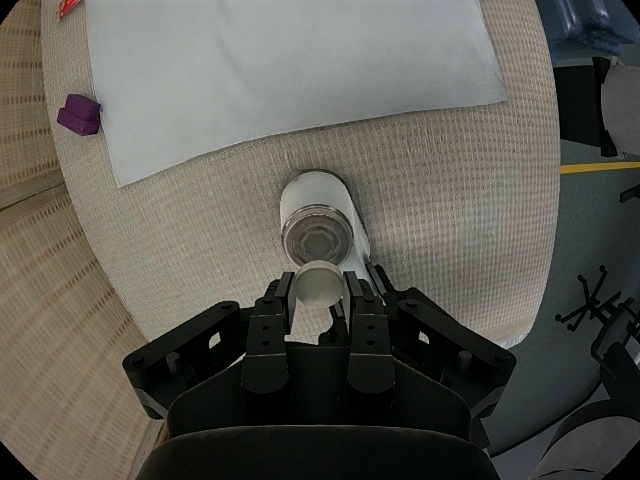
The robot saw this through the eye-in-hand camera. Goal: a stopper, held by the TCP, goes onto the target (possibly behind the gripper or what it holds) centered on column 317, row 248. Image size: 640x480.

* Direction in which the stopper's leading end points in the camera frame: [-0.01, -0.40, 0.92]
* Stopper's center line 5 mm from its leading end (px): (319, 286)
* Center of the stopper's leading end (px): (319, 281)
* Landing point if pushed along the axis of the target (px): (318, 256)

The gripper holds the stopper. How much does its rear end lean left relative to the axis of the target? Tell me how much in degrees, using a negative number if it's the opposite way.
1
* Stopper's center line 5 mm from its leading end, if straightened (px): (319, 286)

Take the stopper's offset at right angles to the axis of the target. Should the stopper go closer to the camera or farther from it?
Closer

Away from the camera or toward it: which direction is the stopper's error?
Away from the camera.
